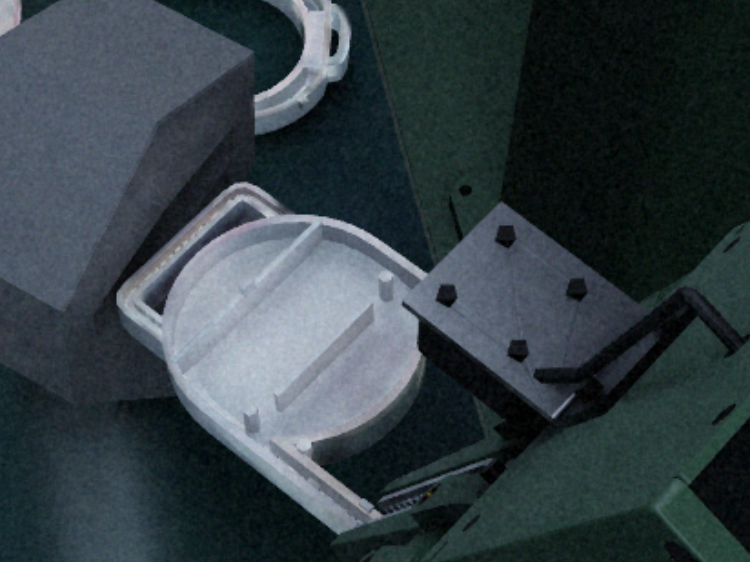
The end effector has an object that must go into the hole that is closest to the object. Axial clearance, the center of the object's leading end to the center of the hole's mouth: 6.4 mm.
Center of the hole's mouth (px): (165, 229)
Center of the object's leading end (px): (176, 247)
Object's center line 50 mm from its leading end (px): (325, 358)
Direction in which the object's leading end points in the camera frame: [-0.74, -0.52, 0.43]
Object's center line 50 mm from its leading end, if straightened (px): (349, 341)
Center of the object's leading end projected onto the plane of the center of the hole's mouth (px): (155, 235)
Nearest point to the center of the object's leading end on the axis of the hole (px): (187, 241)
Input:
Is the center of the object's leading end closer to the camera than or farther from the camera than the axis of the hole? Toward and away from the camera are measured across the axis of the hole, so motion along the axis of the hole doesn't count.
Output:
Closer
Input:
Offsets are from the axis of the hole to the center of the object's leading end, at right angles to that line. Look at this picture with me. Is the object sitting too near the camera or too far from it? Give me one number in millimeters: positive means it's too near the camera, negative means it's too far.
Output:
+5.3 mm
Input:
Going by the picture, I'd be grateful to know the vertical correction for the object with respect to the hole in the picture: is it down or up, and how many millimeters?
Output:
Up, 2.6 mm
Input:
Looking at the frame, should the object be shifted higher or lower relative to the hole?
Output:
Higher
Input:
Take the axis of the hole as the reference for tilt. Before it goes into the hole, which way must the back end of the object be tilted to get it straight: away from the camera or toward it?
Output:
The back end must be tilted 10° away from the camera.
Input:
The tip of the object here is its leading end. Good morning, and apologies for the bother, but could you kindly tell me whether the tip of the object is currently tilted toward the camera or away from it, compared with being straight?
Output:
Away
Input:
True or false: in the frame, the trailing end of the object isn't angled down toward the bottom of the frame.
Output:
False
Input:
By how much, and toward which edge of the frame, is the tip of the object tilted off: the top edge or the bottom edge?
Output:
7° toward the top edge
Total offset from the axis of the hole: 5.9 mm
